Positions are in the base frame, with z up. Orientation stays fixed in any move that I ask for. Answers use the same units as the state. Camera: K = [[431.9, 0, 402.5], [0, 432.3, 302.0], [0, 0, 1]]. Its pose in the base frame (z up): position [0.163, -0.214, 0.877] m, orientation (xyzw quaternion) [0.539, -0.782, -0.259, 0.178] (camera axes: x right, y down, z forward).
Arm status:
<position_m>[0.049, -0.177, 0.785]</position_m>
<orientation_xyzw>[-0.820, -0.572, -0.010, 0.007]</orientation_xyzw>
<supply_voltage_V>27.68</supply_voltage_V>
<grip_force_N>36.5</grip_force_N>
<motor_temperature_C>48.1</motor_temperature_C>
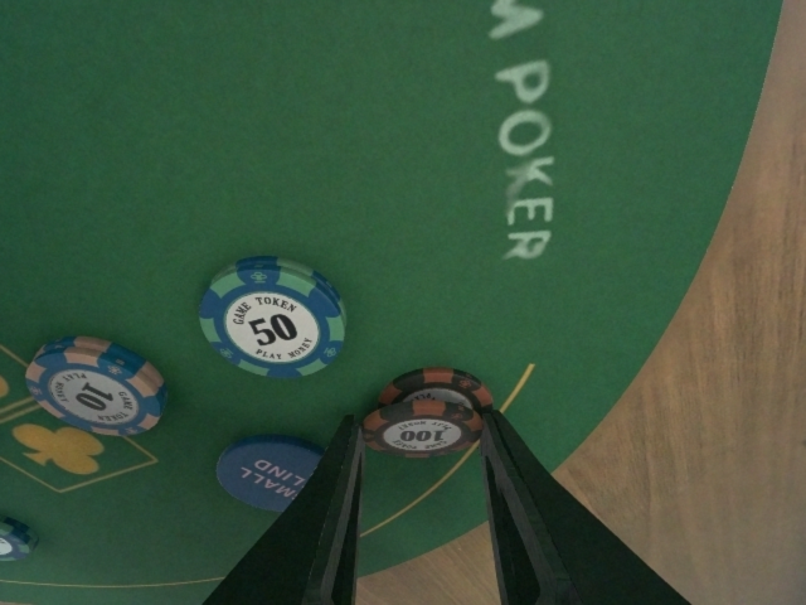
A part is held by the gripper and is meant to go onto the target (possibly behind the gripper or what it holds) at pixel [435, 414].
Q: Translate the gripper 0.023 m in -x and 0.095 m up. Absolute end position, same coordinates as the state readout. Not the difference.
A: [0.026, -0.177, 0.880]

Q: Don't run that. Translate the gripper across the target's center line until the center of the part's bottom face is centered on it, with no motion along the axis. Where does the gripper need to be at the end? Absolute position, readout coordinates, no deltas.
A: [0.047, -0.181, 0.785]

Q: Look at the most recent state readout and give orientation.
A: [-0.820, -0.572, -0.010, 0.007]
